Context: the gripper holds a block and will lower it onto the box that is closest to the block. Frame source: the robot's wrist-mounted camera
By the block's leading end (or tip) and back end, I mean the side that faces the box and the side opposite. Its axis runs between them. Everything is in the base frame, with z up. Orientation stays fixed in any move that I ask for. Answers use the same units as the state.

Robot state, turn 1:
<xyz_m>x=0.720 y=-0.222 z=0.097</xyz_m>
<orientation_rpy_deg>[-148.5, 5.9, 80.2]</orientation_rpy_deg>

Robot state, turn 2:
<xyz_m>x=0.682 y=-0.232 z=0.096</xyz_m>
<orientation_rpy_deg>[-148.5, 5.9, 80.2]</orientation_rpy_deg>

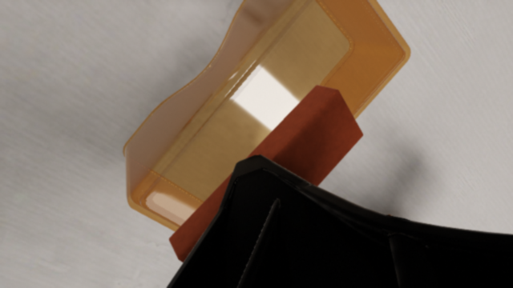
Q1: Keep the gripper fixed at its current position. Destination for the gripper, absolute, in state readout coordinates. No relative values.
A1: x=0.682 y=-0.232 z=0.096
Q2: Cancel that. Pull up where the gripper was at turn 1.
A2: x=0.720 y=-0.222 z=0.097
